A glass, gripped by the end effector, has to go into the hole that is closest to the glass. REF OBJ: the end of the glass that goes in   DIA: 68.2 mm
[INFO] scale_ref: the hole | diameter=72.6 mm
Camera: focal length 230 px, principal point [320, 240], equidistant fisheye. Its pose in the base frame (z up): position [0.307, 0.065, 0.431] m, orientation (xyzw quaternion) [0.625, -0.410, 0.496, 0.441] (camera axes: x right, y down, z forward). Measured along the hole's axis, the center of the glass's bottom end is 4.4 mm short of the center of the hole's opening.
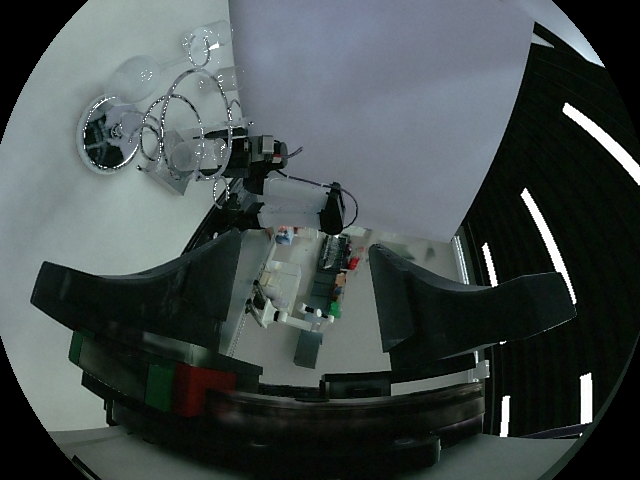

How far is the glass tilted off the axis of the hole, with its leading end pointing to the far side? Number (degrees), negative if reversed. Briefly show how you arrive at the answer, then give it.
If it were straight, the glass would be seen about 47° from end-on
It's seen about 45° from end-on
Its rear end leans 47 - 45 = 2° to the near side, so its leading end points to the far side
=> 2

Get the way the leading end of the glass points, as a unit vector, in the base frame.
[-0.04, -0.08, -1.00]

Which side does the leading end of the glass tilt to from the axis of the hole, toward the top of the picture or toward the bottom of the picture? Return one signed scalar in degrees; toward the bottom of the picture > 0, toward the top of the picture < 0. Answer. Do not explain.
4

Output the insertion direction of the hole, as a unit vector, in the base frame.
[0.00, 0.00, -1.00]

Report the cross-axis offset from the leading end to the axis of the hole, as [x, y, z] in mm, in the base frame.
[-18.8, -3.4, 0.0]

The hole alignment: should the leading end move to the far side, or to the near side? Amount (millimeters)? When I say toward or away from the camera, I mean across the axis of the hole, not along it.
Hard to tell from this view: probably between 11.0 mm to the near side and 4.0 mm to the far side. A closer look or another angle would help.

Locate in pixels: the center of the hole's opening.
[179, 164]

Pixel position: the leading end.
[182, 156]

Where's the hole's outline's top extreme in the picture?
[179, 148]

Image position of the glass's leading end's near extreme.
[172, 156]

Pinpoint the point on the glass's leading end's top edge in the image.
[182, 142]

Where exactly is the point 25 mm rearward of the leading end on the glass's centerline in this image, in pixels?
[190, 155]

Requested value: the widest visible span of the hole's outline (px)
31

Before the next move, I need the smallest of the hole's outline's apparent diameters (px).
20

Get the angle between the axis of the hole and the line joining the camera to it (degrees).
46

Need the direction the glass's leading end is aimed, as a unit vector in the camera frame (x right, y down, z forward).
[-0.98, -0.09, 0.19]

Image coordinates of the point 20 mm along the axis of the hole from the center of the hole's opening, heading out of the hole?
[185, 164]

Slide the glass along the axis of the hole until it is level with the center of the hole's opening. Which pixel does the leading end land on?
[181, 156]

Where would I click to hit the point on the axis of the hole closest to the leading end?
[180, 164]
